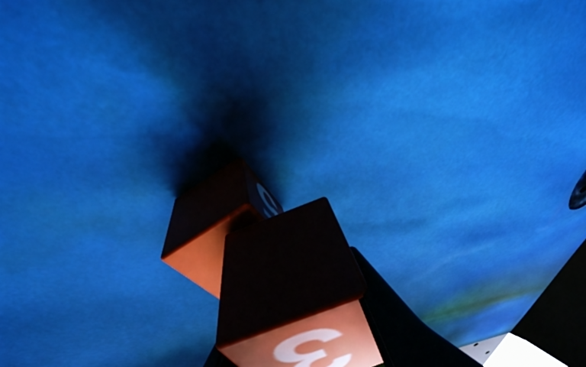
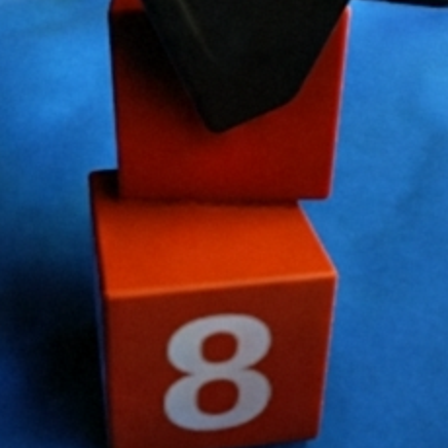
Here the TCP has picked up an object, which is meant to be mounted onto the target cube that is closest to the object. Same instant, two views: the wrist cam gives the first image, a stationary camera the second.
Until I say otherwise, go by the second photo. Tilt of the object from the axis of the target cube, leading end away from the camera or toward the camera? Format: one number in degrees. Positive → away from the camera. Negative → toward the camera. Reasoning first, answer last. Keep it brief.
If it were straight, the object would be seen about 61° from end-on
It's seen about 56° from end-on
Its rear end leans 61 - 56 = 5° toward the camera, so its leading end points away from the camera
Final answer: +5
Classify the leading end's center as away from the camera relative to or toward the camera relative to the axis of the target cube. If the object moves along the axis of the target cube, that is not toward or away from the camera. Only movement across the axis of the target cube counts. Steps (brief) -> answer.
The second photo: leading end at (219,144), target cube at (199,214)
The first photo: leading end at (292,248), target cube at (236,260)
Let g be the gap along the axis, d the offset away from the second photo's camera, and s the offset to the right in the second photo
s ≈ 2.7 mm
In the second photo it looks 11.1 mm out along the axis: 0.82 g + 0.57 d - 0.01 s = 11.1
In the first photo it looks 16.8 mm across the axis (right is positive): 0.93 d + 0.37 s = 16.8
Solving: g = 1.8 mm, d = 17.0 mm
Final answer: away
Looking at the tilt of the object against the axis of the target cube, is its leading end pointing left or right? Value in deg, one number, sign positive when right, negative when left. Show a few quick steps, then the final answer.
Leading end at (219,144)
10 mm back along its center line: (220,89)
If it were straight, that would be at (221,86)
The difference has a component of 0.8 px left
At about 6.63 px/mm, that's 0.8 / 6.63 = 0.1 mm
Its rear end leans asin(0.1 / 10) = 1° that way, so its leading end points right
Final answer: +1
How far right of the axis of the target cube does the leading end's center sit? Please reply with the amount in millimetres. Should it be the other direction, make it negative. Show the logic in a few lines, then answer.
Leading end at (219,144), target cube at (199,214)
Gap along the axis ≈ 1.8 mm
Pushed straight on, it lands at (219,154)
Its miss has a component of 18.3 px right
Scale that way ≈ 6.73 px/mm
Offset = 18.3 / 6.73 = 2.7 mm
Final answer: +2.7
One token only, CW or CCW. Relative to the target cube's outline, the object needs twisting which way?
CCW
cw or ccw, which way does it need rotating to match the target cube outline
ccw
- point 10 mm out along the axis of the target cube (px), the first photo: (237,288)
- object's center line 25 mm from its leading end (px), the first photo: (310,332)
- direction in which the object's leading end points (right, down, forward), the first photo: [-0.16, -0.53, 0.83]
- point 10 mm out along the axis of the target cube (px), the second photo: (200,152)
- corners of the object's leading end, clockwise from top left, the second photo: (131,97), (302,96), (330,203), (118,202)
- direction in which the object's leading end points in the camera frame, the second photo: [0.04, 0.86, 0.50]
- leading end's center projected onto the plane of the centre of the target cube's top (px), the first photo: (291,244)
